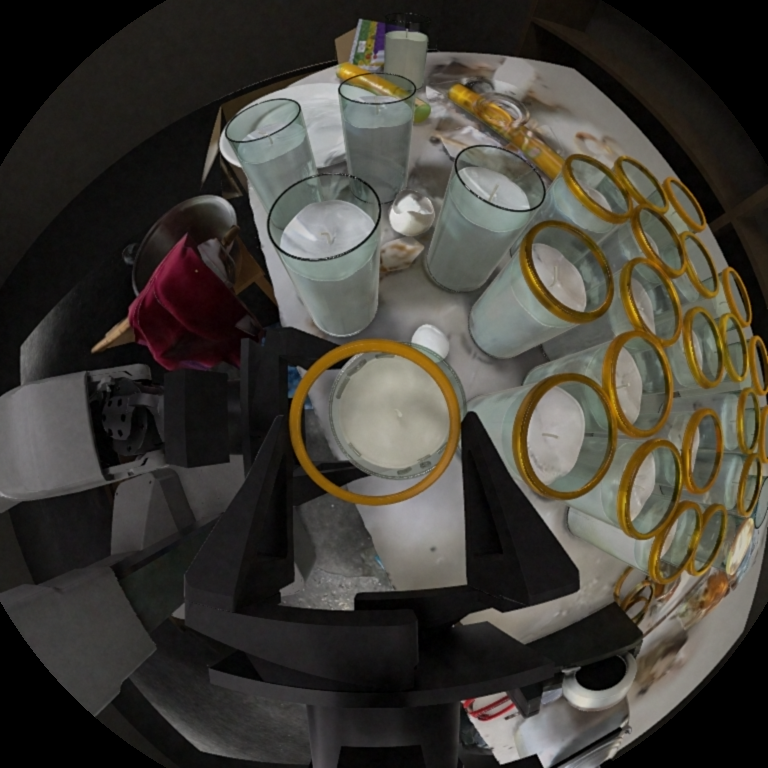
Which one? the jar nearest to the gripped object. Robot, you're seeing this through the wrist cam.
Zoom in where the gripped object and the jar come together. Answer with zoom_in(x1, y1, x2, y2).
zoom_in(190, 300, 470, 580)
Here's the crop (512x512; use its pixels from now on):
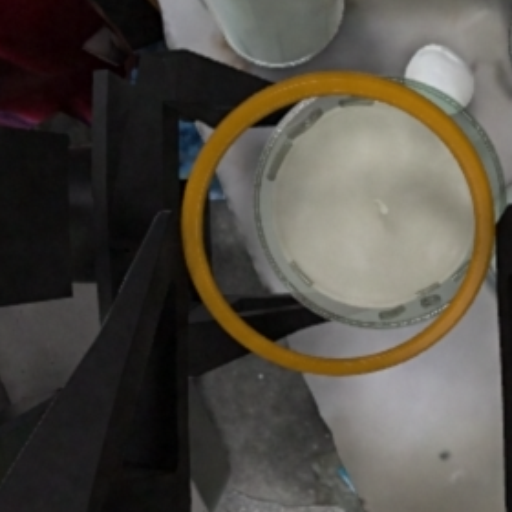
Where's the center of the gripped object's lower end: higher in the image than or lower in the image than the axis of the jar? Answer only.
lower
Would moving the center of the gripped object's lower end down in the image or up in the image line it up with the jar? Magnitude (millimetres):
6.5 mm up
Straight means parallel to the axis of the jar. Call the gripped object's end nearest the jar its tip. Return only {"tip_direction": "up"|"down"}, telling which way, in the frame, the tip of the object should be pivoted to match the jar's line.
{"tip_direction": "down"}
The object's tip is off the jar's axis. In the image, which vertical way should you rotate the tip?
Down
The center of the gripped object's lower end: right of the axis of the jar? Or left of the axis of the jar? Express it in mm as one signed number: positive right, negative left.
-11.2
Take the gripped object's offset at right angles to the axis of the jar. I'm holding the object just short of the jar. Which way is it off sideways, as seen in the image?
Left.
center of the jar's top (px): [381, 201]
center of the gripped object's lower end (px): [338, 226]
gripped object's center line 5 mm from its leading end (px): [338, 232]
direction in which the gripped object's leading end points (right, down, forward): [-0.03, -0.12, 0.99]
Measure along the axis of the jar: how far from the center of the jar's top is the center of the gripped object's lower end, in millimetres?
Hard to tell when looking along the axis: roughly 10 to 25 mm. A side view would settle it.
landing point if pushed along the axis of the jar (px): [339, 225]
